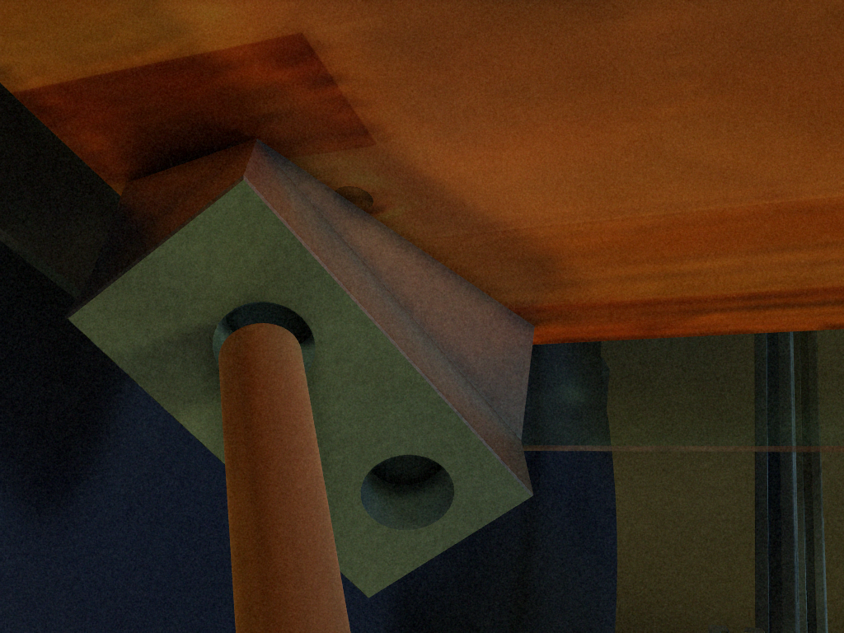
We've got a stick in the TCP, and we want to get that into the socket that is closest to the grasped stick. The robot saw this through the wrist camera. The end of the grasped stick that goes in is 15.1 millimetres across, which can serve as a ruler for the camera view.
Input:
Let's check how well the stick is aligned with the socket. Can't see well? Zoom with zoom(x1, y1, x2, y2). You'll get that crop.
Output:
zoom(70, 190, 480, 600)
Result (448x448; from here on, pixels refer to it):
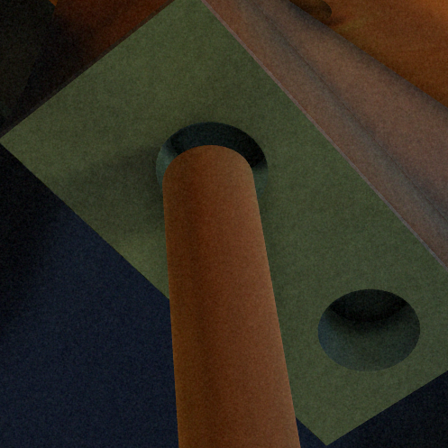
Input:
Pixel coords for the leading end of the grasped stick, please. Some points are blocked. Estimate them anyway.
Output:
[207, 180]
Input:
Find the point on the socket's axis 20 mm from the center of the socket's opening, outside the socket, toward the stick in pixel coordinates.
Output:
[198, 235]
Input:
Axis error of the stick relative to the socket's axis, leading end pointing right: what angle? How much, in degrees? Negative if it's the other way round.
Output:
-11.8
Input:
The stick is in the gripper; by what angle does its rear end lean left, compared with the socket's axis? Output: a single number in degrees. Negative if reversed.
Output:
-11.8
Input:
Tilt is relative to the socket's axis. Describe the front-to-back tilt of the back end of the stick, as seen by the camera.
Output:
Leaning away from the camera
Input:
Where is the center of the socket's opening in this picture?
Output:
[212, 171]
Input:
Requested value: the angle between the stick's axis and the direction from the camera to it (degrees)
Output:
37.4
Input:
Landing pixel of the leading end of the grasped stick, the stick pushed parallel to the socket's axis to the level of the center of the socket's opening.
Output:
[210, 170]
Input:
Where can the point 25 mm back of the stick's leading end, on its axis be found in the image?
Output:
[221, 282]
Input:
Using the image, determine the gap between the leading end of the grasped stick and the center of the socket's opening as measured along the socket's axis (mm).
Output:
3.6
